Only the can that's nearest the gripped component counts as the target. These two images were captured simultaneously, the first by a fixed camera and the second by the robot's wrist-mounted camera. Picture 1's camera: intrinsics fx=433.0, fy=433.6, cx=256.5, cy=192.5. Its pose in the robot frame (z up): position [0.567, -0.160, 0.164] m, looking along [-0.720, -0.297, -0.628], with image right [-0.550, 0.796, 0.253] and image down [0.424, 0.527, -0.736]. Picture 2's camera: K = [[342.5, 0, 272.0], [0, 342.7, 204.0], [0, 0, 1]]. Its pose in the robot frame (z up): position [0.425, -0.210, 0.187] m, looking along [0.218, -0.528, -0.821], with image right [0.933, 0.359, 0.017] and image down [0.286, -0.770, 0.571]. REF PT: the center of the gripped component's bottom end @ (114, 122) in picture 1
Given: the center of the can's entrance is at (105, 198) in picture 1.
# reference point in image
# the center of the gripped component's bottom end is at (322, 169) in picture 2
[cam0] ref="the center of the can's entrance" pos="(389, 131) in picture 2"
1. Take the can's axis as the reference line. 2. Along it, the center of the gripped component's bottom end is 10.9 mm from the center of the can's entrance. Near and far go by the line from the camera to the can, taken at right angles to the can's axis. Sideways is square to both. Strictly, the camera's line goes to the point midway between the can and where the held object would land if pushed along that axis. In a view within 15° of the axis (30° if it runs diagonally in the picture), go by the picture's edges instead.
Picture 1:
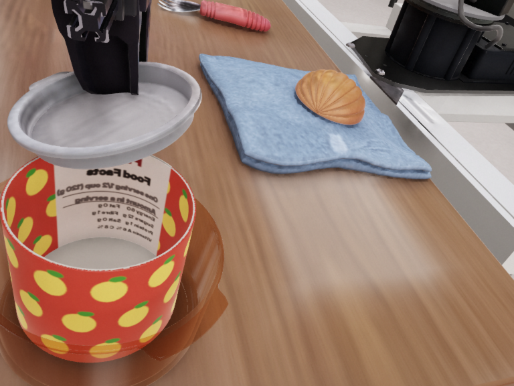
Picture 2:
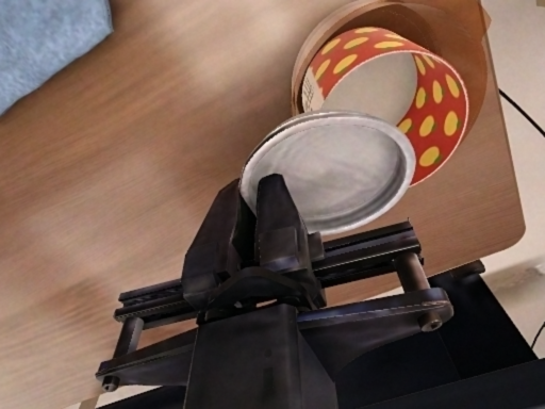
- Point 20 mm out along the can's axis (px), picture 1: (107, 151)
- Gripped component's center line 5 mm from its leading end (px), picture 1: (111, 110)
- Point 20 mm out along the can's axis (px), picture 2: (406, 153)
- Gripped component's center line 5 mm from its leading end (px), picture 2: (324, 179)
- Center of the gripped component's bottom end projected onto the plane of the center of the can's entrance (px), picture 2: (319, 157)
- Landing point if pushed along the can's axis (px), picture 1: (113, 145)
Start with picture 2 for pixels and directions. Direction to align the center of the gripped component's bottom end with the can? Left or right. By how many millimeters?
Right, 30 mm
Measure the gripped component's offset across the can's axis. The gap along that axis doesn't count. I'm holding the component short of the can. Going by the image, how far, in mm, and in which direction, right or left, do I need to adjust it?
30 mm, right
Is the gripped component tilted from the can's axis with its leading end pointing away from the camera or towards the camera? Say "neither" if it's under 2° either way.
Towards
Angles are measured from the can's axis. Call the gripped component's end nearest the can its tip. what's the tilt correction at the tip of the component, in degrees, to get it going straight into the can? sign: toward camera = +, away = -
-16°
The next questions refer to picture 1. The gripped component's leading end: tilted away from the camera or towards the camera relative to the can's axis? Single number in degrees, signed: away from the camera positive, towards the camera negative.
-4
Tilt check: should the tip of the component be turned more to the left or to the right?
left
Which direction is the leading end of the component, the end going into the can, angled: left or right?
right
